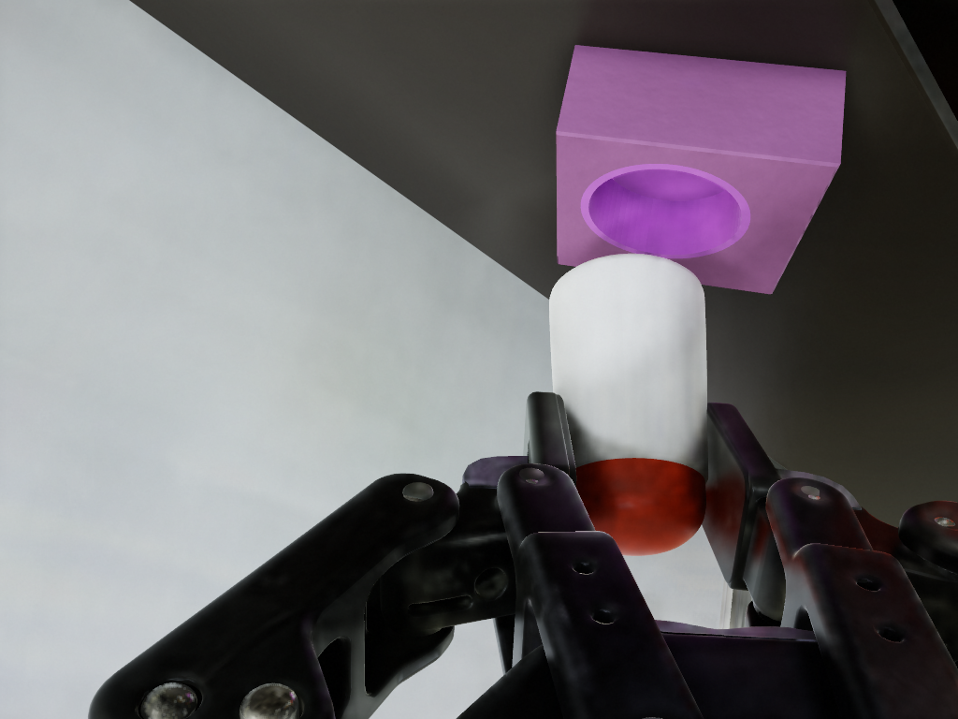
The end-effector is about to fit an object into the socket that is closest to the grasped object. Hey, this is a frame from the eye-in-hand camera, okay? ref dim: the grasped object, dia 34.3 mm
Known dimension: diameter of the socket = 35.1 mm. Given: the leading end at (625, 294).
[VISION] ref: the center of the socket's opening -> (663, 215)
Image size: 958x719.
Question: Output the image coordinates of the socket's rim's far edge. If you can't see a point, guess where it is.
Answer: (656, 253)

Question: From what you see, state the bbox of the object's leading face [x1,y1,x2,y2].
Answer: [550, 249, 701, 333]

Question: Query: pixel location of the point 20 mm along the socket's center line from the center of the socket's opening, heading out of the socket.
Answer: (651, 290)

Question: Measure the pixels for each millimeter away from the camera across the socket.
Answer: 2.4

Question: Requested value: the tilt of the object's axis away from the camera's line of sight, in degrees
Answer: 56.4°

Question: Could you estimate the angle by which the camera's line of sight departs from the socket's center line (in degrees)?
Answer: 56.7°

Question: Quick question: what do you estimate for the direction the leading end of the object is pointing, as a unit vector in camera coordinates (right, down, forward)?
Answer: [0.06, -0.87, 0.48]

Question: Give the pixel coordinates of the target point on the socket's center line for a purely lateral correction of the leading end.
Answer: (650, 296)

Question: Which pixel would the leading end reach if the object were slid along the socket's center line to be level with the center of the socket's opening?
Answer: (638, 214)

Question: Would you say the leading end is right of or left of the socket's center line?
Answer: Left

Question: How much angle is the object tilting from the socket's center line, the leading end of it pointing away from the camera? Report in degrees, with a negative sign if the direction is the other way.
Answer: 6.3

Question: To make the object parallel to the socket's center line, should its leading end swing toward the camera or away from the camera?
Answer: Toward

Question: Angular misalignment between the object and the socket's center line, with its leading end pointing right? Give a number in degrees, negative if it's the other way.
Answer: -9.6

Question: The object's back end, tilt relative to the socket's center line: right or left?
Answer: Right

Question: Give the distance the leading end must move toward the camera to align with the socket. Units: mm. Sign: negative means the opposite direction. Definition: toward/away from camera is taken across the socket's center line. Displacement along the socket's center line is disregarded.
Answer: 0.8

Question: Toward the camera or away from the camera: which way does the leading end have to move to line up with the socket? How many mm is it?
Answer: Toward, 0.8 mm
